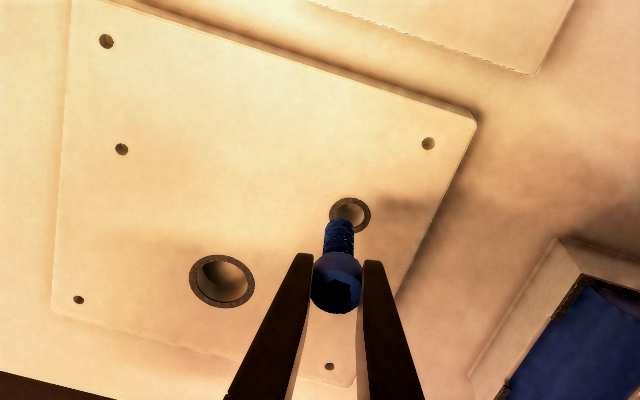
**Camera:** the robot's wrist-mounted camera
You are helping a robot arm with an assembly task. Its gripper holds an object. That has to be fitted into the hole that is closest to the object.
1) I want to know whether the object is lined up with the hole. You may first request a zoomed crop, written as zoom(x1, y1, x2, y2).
zoom(260, 160, 430, 330)
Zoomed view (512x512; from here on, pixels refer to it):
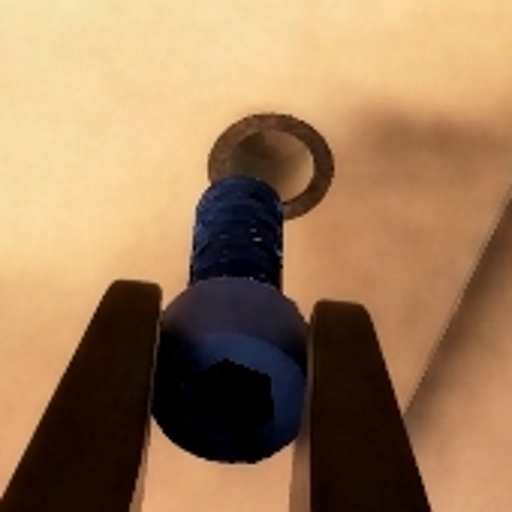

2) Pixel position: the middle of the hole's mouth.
(270, 169)

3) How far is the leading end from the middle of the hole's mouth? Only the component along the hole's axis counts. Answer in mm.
11.9 mm

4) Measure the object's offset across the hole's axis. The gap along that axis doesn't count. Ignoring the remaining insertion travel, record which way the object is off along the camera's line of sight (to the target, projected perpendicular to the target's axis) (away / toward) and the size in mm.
Toward, 2.0 mm

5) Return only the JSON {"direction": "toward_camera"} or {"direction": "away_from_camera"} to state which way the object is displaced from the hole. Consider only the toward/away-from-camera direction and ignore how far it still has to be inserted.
{"direction": "toward_camera"}

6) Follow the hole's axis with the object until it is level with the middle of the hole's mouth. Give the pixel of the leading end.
(241, 151)

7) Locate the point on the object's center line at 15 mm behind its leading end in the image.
(235, 306)

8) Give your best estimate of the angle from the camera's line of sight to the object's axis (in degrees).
31.8

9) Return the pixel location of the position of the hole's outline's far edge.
(269, 207)

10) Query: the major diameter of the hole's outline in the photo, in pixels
88

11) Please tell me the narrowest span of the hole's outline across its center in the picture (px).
76

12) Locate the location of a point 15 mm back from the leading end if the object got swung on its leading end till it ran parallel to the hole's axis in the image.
(237, 305)

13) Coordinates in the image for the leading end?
(239, 213)

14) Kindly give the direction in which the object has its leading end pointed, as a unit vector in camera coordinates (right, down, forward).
[0.06, -0.47, 0.88]
